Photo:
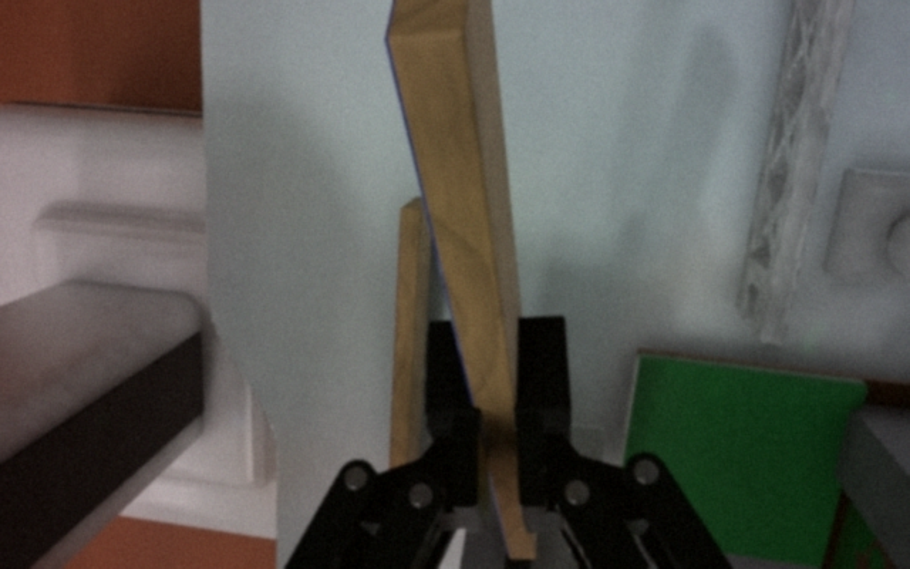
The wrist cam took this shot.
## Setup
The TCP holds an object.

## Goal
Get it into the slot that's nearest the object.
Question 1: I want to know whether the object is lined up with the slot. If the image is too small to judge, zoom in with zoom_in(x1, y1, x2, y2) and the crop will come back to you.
zoom_in(330, 159, 740, 569)
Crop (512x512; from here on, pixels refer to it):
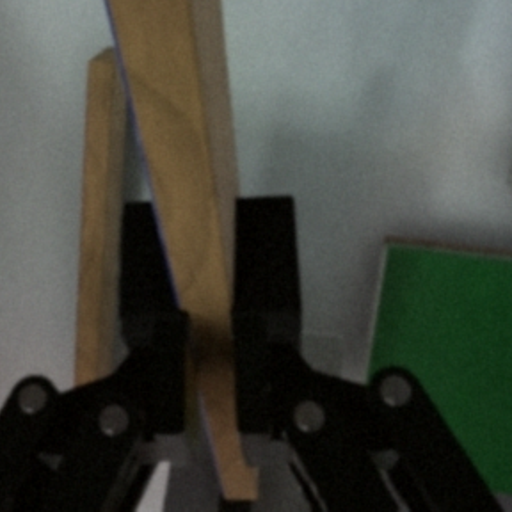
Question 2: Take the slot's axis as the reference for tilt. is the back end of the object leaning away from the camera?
no
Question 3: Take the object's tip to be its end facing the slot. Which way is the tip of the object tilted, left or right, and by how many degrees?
Right, 5 degrees
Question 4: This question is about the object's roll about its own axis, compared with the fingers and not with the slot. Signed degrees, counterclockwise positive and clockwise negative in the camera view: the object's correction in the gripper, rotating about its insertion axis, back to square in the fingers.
3°
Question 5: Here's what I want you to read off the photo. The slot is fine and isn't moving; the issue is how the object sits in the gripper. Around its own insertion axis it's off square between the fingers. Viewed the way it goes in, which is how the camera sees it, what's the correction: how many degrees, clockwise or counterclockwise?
3 degrees counterclockwise
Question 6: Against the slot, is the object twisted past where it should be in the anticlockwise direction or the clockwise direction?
anticlockwise
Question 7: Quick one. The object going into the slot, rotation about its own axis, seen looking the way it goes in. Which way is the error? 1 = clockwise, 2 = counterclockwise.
2
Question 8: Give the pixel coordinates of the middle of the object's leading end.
(241, 440)
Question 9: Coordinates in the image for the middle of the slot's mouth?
(239, 459)
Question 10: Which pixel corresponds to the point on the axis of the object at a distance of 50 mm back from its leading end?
(225, 335)
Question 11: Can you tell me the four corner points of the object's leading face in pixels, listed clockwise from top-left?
(226, 384), (259, 385), (258, 500), (223, 499)
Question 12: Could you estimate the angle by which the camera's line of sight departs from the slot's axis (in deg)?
23 degrees
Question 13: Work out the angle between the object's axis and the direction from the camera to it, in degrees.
19 degrees
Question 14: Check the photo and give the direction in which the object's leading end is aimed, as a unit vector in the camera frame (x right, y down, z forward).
[0.13, 0.59, 0.80]
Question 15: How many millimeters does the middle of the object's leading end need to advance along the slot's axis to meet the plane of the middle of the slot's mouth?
10.2 mm
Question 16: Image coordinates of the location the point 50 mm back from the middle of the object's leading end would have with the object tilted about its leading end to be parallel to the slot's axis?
(256, 313)
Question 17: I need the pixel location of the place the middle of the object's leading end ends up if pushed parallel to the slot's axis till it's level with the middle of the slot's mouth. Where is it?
(239, 459)
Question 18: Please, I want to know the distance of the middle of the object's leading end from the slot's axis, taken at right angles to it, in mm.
0.2 mm
